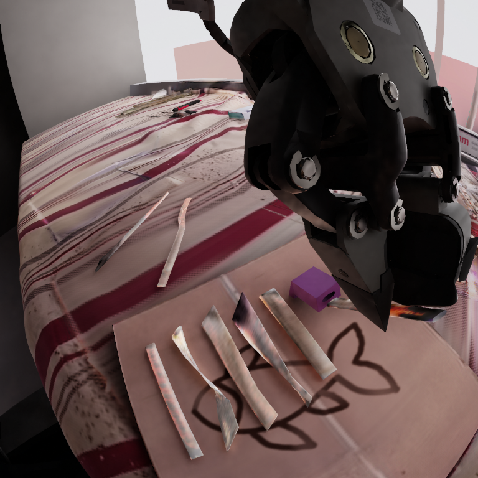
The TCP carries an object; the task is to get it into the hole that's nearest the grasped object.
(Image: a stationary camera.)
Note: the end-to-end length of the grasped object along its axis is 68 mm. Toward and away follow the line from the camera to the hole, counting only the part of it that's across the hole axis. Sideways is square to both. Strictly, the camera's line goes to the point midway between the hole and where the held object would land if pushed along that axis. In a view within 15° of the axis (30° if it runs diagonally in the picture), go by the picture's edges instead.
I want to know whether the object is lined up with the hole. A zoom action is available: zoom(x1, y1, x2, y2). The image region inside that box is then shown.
zoom(300, 240, 400, 340)
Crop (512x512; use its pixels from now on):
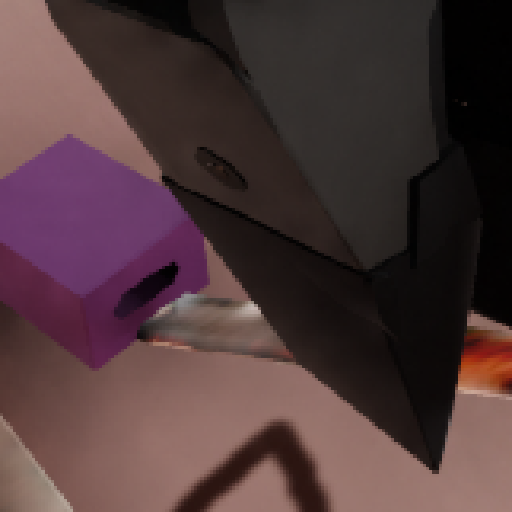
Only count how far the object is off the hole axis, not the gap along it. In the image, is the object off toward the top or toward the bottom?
Bottom
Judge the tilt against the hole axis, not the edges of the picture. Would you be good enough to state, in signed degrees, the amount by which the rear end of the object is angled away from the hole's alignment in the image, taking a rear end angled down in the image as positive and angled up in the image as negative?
-14°
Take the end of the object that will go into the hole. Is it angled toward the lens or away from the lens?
Away from the lens
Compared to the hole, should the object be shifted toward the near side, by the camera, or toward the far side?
Toward the near side, 2 mm.
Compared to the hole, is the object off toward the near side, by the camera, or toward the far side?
Toward the far side, 2 mm.
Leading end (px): (163, 317)
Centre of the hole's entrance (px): (147, 290)
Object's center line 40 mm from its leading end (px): (441, 361)
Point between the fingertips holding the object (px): (411, 379)
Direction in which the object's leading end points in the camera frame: [-0.29, 0.11, 0.95]
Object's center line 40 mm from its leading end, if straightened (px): (444, 505)
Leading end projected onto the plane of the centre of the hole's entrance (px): (149, 308)
